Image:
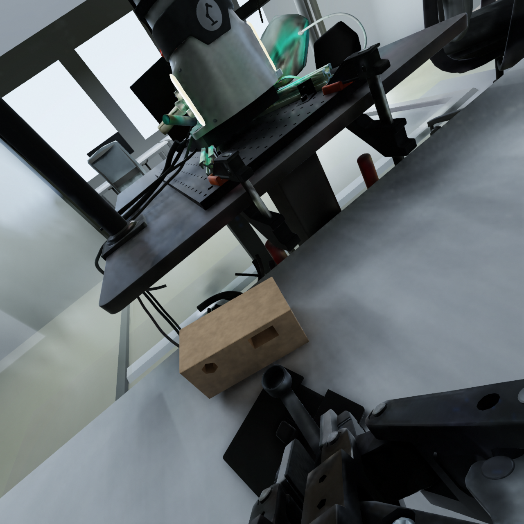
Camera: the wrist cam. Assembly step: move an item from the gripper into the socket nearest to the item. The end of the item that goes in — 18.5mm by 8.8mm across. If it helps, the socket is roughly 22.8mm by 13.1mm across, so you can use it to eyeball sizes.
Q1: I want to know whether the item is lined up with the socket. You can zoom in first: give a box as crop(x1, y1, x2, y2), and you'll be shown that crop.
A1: crop(170, 250, 420, 500)
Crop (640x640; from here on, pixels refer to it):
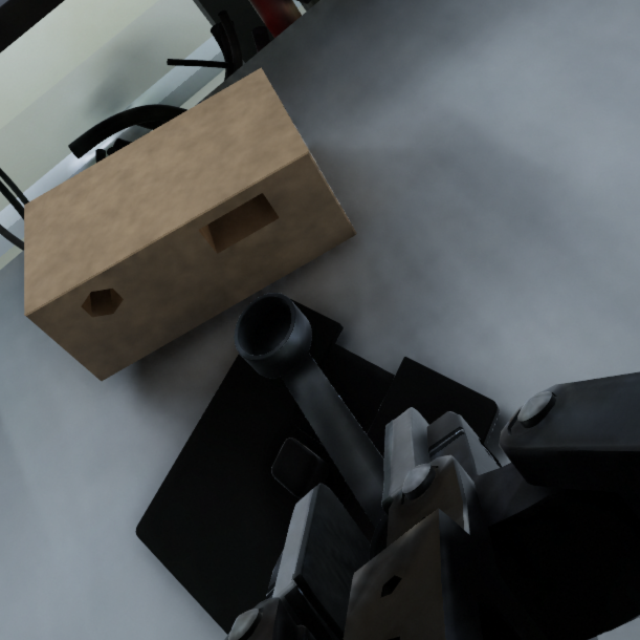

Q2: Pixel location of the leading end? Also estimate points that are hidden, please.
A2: (257, 312)

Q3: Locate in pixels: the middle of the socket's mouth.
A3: (239, 223)

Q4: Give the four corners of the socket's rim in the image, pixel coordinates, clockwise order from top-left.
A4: (198, 230), (262, 192), (279, 217), (217, 254)

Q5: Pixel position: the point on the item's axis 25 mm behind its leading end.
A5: (300, 375)

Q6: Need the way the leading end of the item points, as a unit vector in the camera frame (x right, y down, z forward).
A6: [-0.38, -0.24, 0.89]

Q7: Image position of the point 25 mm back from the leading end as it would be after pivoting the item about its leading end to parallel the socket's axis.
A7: (287, 396)

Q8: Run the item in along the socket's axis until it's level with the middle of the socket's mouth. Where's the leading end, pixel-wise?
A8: (228, 229)

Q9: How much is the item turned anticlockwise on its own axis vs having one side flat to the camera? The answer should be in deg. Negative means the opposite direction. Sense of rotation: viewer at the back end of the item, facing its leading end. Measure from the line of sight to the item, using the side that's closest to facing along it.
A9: 6

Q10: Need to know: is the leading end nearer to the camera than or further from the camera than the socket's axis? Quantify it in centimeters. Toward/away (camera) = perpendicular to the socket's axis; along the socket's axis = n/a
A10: Further, 0.05 cm

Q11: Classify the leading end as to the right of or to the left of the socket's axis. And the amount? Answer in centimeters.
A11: Left, 0.37 cm

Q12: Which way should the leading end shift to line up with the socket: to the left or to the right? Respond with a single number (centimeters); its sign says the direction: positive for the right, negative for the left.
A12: 0.37

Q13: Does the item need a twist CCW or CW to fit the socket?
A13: It needs a 4° twist CW.

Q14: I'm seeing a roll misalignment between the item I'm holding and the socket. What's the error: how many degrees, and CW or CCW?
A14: 4° CCW

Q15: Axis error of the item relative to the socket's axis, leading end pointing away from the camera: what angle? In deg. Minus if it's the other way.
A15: 10

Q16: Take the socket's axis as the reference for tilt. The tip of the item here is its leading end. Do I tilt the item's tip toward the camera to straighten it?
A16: Yes.

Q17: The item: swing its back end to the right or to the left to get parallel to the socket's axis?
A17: Left

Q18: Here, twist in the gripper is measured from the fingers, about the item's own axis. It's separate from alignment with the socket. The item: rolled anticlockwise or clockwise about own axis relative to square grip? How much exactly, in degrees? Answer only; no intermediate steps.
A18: Clockwise, 5 degrees

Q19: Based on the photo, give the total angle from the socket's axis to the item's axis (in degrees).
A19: 15 degrees
